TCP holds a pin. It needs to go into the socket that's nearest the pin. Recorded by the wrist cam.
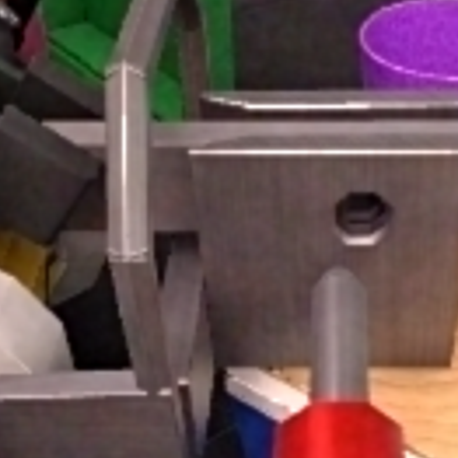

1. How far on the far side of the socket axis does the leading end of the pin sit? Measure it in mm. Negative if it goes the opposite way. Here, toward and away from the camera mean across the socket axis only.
-7.4

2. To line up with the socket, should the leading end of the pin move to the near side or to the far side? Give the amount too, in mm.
7.4 mm to the far side
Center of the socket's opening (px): [362, 218]
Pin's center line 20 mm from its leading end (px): [338, 368]
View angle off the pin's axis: 38.8°
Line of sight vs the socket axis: 34.6°
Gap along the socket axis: 26.1 mm
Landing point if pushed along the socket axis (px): [338, 183]
